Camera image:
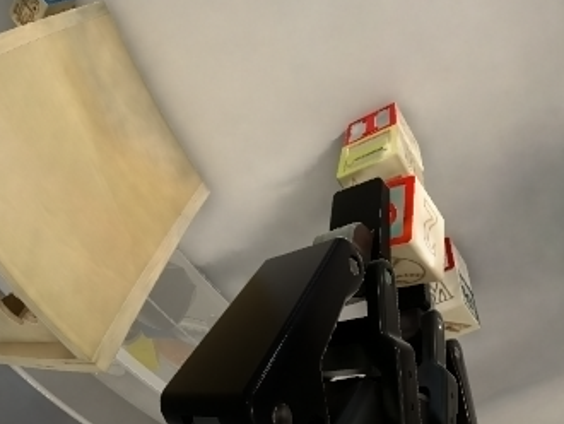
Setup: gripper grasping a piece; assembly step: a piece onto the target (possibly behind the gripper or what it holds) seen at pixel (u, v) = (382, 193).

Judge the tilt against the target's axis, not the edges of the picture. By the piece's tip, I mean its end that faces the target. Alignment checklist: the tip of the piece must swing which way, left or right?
left
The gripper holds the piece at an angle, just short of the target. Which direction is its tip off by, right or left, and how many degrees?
Right, 6 degrees
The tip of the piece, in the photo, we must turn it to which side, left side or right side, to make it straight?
left
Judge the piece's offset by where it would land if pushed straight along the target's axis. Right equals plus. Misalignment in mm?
6.1 mm
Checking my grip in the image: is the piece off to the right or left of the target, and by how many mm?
Right, 6.1 mm
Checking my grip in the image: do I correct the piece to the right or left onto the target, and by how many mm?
Left, 6.1 mm
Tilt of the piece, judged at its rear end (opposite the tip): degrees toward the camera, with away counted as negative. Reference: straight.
-17°
